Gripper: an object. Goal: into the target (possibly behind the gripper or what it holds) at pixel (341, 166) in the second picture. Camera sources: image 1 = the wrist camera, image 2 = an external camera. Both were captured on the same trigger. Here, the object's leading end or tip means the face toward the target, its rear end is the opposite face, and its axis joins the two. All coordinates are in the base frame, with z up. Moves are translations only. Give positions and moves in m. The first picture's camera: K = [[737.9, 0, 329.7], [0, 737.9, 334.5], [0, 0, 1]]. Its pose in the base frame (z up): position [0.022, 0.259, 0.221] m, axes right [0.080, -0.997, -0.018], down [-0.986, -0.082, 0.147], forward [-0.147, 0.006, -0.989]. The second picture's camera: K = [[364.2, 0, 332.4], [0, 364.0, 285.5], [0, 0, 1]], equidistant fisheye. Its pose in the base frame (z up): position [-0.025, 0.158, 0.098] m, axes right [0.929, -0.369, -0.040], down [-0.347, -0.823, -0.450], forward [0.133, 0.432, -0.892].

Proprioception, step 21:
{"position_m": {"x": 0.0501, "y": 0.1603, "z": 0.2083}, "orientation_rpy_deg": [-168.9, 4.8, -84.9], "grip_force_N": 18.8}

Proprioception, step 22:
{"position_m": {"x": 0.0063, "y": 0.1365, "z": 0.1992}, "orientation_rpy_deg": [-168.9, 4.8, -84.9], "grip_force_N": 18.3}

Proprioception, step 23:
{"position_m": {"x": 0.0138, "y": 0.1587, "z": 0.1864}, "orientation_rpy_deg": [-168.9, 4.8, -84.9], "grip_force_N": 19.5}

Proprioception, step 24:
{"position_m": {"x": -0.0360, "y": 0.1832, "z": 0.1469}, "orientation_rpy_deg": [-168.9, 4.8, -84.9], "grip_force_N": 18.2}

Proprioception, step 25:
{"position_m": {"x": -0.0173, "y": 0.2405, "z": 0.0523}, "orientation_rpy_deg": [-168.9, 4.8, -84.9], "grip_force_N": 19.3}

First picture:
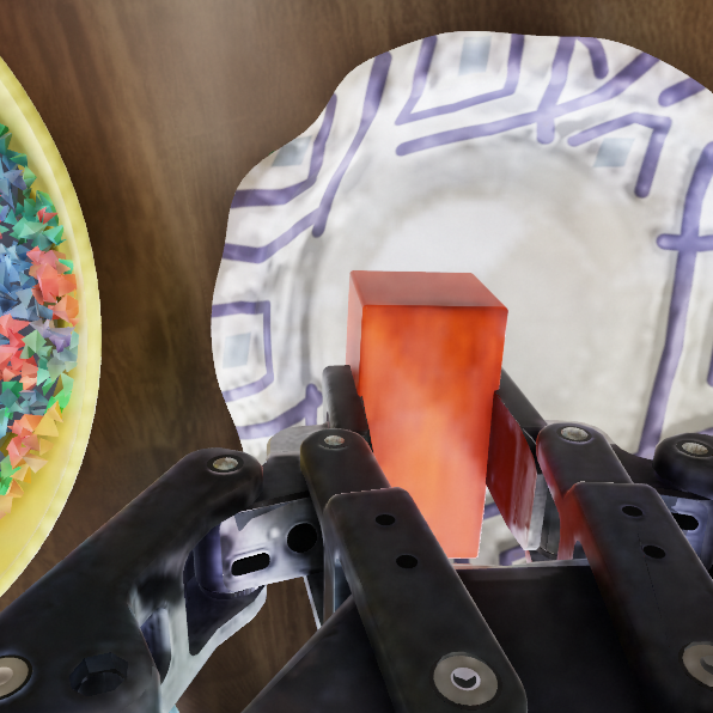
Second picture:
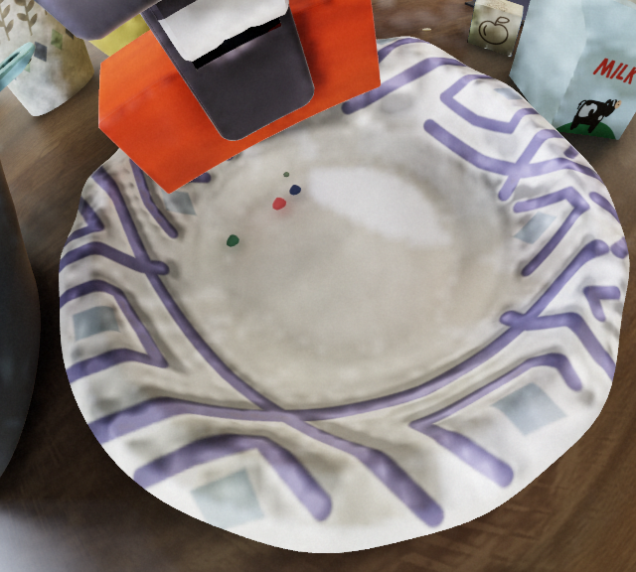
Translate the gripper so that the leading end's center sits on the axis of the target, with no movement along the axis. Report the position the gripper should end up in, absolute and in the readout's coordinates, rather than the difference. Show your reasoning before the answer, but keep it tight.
Now at {"x": -0.0173, "y": 0.2405, "z": 0.0523}
Move by {"x": 0.0140, "y": -0.0243, "z": 0.0000}
x: -0.0173 + 0.0140 = -0.0033
y: 0.2405 - 0.0243 = 0.2162
z: 0.0523 + 0.0000 = 0.0523
=> {"x": -0.0033, "y": 0.2162, "z": 0.0523}
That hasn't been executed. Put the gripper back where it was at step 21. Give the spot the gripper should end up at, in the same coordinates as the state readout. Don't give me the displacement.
{"x": 0.0501, "y": 0.1603, "z": 0.2083}
